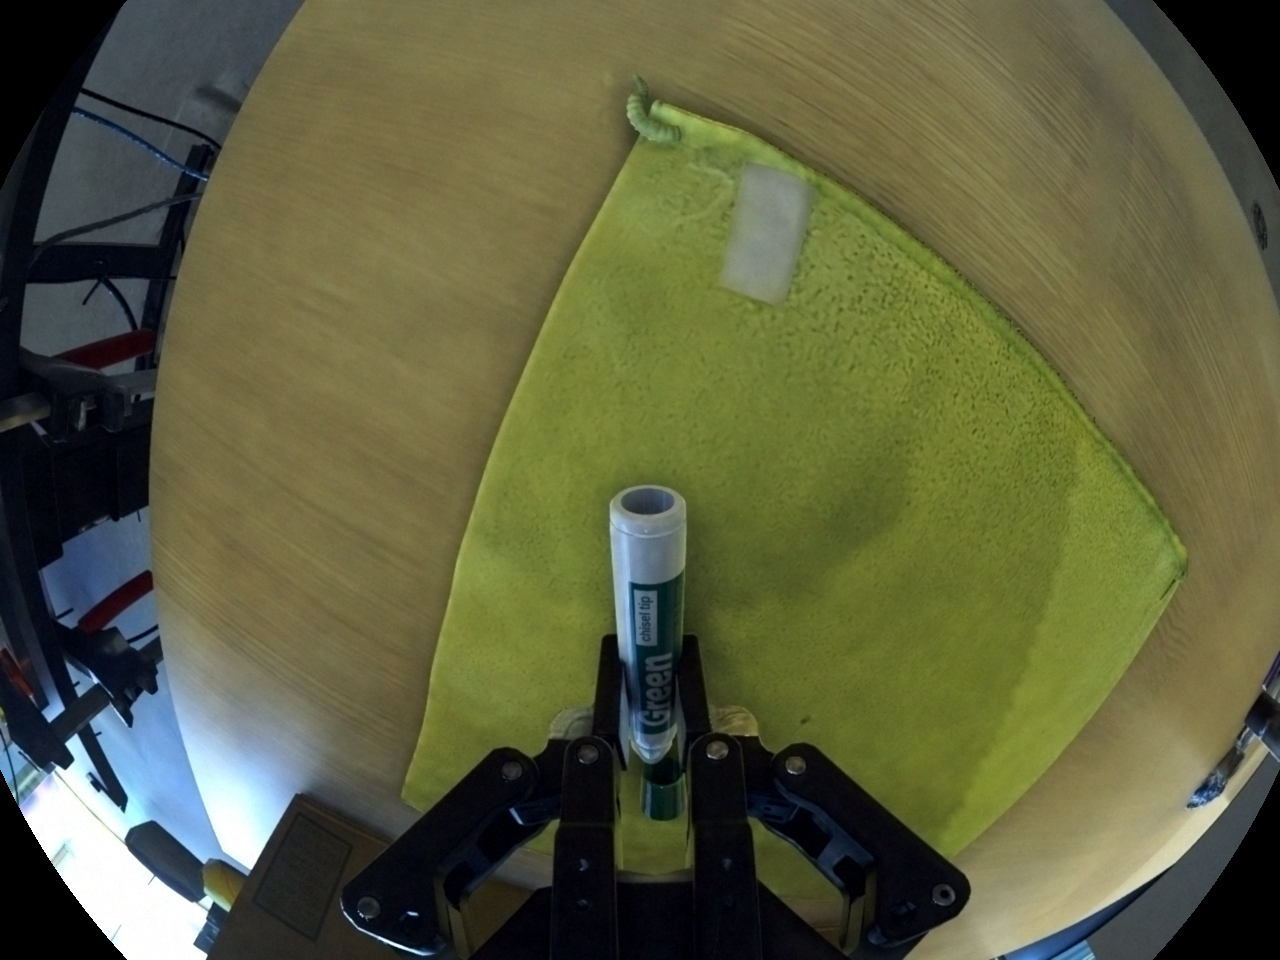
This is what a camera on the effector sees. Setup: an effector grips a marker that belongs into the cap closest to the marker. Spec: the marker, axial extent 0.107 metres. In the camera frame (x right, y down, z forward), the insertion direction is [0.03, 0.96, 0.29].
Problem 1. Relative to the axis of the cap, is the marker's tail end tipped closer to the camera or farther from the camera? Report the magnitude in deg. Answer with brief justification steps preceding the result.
If it were straight, the marker would be seen about 41° from end-on
It's seen about 31° from end-on
Its tail end leans 41 - 31 = 10° closer to the camera, so its leading end points farther from the camera
Answer: Closer, 10°
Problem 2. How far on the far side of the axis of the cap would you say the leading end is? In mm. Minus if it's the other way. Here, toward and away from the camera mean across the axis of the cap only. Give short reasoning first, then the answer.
Leading end at (651, 754), cap at (663, 770)
Gap along the axis ≈ 10.0 mm
Pushed straight in, it lands at (652, 771)
Its miss has a component of 0.1 px farther from the camera
Scale that way ≈ 1.94 px/mm
Offset = 0.1 / 1.94 = 0.1 mm
Answer: +0.1
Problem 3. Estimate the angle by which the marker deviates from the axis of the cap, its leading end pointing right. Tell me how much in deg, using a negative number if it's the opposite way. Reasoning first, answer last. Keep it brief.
Leading end at (651, 754)
50 mm back along its center line: (650, 669)
If it were straight, that would be at (648, 650)
The difference has a component of 2.1 px right
At about 3.31 px/mm, that's 2.1 / 3.31 = 0.6 mm
Its tail end leans asin(0.6 / 50) = 1° that way, so its leading end points left
Answer: -1
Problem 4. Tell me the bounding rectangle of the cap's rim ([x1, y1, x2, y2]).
[643, 757, 682, 785]
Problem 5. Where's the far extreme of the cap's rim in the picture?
(662, 756)
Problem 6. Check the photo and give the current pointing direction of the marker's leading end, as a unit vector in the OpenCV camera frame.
[0.02, 0.89, 0.45]
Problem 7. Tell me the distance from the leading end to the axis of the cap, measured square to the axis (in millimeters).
4.1 mm
